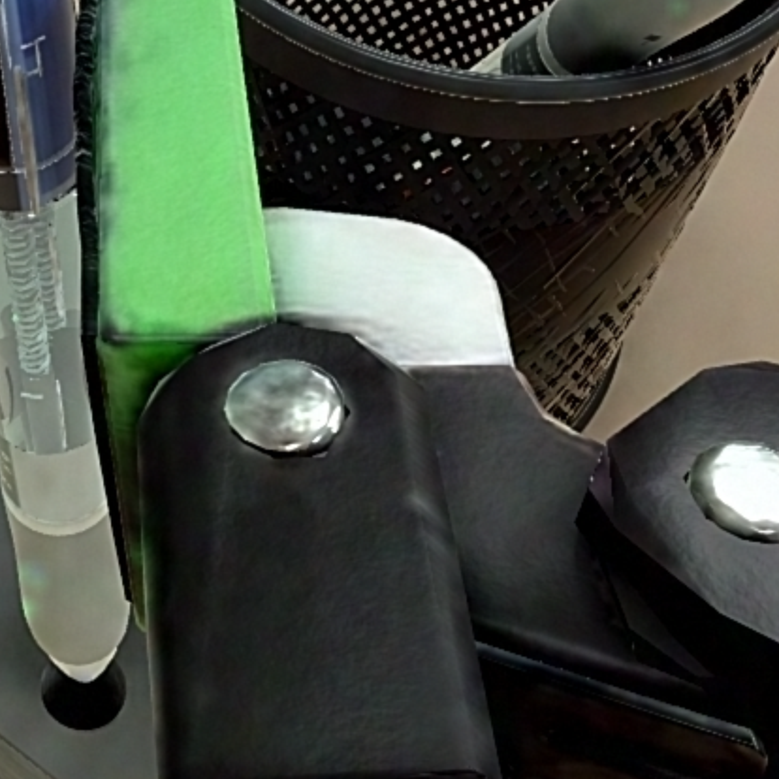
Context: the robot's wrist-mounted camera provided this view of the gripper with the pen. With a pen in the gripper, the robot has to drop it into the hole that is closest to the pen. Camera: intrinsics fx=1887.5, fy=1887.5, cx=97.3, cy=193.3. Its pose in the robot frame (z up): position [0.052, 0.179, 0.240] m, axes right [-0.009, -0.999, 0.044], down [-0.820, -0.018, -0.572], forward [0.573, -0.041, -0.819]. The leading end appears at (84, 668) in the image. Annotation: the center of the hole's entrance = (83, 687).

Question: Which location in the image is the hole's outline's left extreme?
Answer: (40, 683)
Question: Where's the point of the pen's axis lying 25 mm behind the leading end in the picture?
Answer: (74, 587)
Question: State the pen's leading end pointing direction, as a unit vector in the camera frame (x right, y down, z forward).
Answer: [0.04, 0.54, 0.84]
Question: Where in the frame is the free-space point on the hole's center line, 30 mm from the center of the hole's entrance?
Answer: (94, 583)
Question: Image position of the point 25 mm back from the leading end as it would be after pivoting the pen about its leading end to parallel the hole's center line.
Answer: (94, 578)
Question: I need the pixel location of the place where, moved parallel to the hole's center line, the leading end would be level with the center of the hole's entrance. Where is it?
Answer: (82, 689)
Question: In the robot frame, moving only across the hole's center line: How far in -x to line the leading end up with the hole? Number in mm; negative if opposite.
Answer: -0.1
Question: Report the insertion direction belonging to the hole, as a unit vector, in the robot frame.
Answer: [0.00, 0.00, -1.00]
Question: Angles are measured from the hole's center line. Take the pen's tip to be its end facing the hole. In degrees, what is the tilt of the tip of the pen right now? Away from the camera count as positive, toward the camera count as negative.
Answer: +3°
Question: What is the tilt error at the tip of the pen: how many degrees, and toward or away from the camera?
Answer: 3° away from the camera
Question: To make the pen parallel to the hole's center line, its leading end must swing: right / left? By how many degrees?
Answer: 4 degrees left
